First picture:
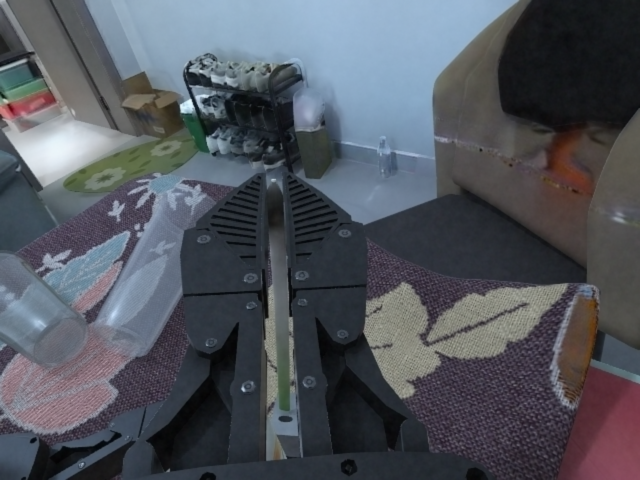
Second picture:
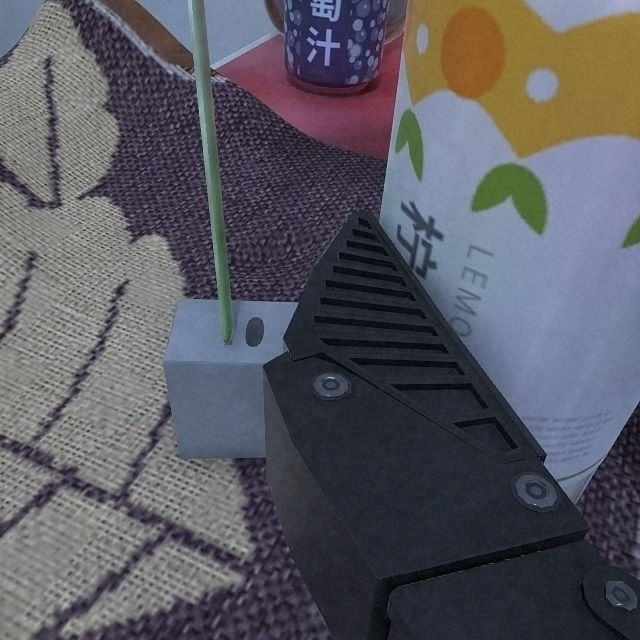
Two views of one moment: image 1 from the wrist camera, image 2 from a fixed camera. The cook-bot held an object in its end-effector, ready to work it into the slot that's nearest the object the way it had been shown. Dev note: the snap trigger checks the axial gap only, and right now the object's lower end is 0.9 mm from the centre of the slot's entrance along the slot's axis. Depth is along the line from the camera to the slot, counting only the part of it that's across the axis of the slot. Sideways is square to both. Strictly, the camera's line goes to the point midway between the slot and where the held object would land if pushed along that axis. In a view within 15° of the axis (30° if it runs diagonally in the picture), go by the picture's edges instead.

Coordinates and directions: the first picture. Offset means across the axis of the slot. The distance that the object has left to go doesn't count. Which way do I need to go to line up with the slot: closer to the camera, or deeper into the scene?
Closer to the camera.
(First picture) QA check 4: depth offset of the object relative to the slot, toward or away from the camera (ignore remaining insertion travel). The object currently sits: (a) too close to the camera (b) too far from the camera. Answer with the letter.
b
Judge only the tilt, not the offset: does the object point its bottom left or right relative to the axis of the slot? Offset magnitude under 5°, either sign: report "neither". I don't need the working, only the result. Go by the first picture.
Left
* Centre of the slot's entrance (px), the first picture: (285, 419)
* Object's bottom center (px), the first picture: (284, 409)
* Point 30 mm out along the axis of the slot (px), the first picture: (275, 398)
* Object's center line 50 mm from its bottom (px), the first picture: (282, 371)
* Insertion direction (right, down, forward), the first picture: [0.16, 0.75, 0.64]
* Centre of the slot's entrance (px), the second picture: (255, 331)
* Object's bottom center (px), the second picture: (228, 333)
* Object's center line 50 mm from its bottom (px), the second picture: (208, 126)
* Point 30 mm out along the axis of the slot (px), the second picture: (252, 231)
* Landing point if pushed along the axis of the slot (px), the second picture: (228, 336)
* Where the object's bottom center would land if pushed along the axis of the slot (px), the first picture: (284, 410)
